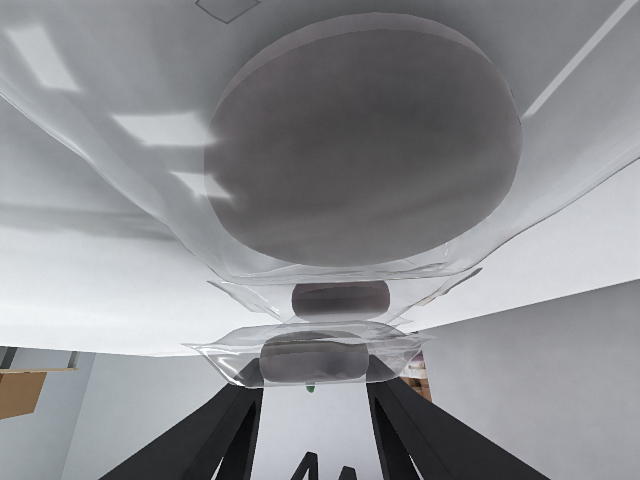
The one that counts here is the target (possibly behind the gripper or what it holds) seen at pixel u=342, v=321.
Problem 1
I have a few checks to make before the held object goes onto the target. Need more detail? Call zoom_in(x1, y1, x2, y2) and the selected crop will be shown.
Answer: zoom_in(80, 90, 470, 480)
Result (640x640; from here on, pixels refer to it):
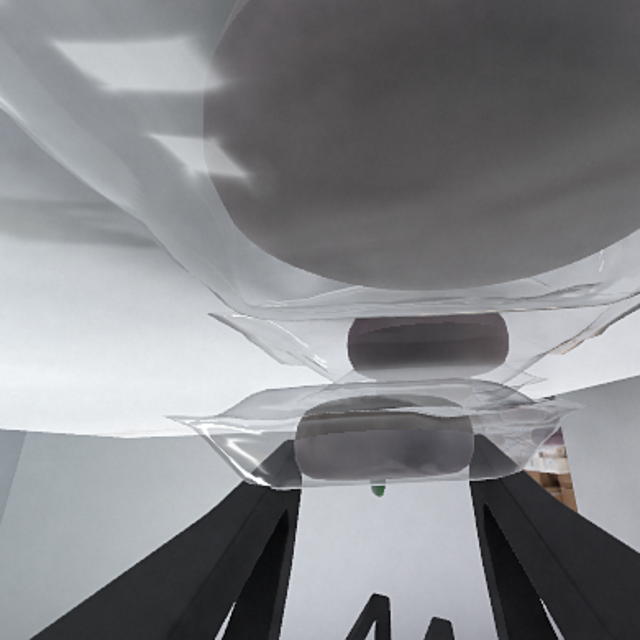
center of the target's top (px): (430, 379)
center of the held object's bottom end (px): (383, 399)
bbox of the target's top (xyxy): [317, 356, 556, 395]
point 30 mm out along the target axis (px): (441, 519)
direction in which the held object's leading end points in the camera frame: [-0.04, -0.87, 0.48]
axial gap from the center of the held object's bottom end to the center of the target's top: 4 mm
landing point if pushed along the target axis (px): (382, 382)
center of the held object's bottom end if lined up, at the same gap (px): (431, 397)
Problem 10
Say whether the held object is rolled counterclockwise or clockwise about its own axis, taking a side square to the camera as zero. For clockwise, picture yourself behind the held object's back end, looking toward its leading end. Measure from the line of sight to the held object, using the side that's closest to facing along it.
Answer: counterclockwise
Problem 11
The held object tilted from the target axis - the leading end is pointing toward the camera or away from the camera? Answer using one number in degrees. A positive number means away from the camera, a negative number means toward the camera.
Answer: 4
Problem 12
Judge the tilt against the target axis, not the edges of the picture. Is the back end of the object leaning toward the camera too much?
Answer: Yes
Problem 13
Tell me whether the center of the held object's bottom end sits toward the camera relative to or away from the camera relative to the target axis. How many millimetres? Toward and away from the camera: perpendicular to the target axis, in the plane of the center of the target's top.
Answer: Can't tell exactly from this view: somewhere between 3 mm toward and 10 mm away. A closer look or another angle would help.
